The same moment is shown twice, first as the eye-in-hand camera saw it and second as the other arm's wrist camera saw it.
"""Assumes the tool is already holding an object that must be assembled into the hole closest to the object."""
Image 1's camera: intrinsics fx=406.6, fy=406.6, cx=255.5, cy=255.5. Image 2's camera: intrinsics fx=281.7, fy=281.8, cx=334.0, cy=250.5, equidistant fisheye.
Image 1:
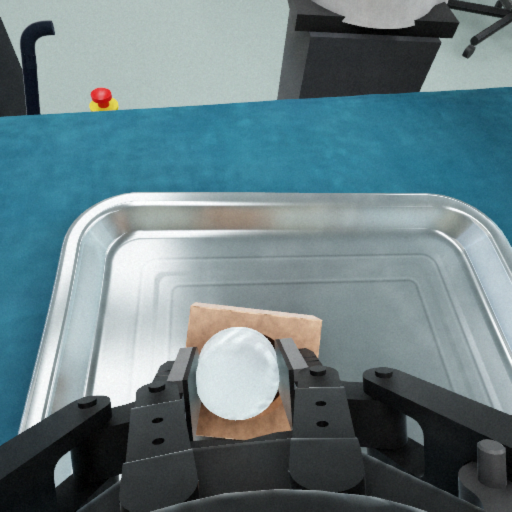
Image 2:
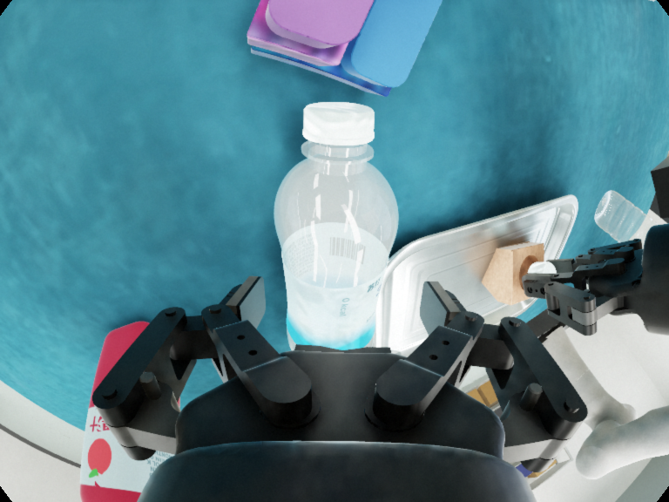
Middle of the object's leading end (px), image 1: (237, 364)
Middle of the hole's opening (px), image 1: (247, 375)
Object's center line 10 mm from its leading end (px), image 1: (238, 374)
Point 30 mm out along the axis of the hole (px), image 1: (249, 397)
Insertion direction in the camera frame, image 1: [-0.04, 0.04, 1.00]
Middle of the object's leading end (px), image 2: (536, 278)
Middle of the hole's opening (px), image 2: (530, 273)
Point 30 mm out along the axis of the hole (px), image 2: (553, 277)
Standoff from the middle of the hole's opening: 5 mm
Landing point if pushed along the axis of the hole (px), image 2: (532, 277)
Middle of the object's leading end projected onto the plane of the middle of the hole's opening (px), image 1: (237, 361)
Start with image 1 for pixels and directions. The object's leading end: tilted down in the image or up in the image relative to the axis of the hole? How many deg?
8.1° up
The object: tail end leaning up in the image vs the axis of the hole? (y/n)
No
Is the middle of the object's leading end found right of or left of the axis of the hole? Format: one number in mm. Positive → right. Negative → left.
-4
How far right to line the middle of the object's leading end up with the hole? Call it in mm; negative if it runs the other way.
4
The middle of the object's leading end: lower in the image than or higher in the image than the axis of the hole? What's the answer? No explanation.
Higher
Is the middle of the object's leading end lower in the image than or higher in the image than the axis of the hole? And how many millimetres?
6 mm higher
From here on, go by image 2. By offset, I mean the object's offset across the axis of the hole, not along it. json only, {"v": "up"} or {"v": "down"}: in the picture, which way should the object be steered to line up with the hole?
{"v": "up"}
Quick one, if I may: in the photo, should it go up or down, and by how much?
Up, 4 mm
